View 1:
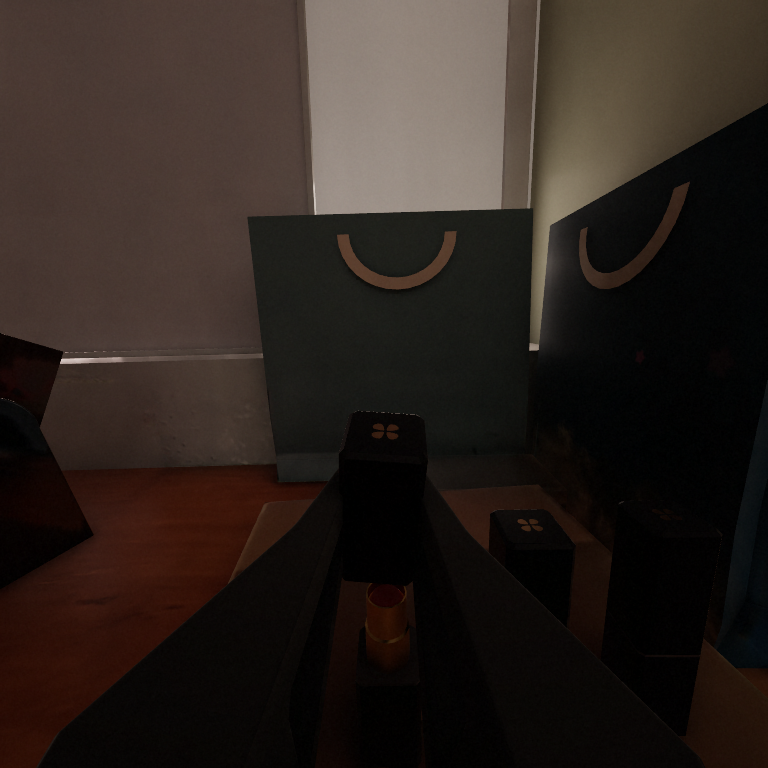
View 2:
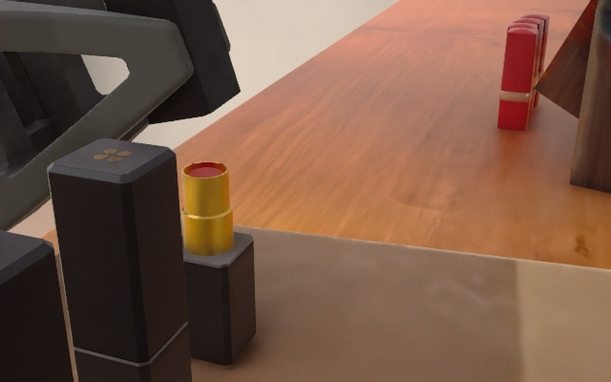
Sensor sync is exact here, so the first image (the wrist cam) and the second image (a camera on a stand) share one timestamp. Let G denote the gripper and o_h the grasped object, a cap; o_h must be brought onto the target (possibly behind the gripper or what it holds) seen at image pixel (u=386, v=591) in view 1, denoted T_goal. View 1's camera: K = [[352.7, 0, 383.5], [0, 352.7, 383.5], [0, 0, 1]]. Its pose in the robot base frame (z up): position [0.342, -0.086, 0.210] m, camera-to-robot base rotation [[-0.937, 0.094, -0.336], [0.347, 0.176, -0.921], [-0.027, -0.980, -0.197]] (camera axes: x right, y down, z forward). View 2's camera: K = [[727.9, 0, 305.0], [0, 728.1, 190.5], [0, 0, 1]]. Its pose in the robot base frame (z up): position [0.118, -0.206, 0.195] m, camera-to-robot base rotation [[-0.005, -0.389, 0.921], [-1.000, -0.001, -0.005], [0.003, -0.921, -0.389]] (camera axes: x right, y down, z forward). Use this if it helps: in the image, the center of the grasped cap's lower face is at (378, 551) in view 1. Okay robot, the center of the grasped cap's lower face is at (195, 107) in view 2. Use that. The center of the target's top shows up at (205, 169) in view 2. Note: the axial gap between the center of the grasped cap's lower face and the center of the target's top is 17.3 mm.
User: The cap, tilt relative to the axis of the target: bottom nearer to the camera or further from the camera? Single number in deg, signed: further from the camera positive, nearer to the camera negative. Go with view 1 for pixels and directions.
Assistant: 15.1
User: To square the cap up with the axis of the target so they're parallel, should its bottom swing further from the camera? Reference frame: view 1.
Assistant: No
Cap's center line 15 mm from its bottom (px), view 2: (177, 54)
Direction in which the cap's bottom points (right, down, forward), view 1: [-0.05, 0.89, 0.44]
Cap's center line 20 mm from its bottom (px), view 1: (381, 502)
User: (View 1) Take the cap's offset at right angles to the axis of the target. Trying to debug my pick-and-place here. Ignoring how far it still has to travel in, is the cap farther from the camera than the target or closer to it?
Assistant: Closer
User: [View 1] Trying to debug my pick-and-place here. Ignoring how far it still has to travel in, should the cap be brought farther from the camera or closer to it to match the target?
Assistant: Farther
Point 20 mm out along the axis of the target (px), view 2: (201, 100)
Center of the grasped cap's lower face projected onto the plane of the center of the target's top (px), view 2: (198, 166)
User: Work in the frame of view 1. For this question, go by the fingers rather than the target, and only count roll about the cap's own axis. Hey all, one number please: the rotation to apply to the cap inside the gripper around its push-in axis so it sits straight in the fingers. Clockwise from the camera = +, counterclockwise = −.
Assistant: -2.4°
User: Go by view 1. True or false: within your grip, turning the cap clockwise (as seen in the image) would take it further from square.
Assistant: True
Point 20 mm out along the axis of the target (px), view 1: (384, 536)
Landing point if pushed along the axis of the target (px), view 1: (380, 599)
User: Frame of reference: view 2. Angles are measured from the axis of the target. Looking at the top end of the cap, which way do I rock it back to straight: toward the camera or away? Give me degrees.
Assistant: Toward the camera, 3.6°
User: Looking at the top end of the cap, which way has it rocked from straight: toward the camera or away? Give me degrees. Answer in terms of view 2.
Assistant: Away from the camera, 3.6°
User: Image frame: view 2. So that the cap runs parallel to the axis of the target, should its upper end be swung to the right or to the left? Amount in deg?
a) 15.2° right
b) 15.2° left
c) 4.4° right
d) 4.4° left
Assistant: a
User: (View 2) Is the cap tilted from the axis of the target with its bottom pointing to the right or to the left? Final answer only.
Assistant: Right
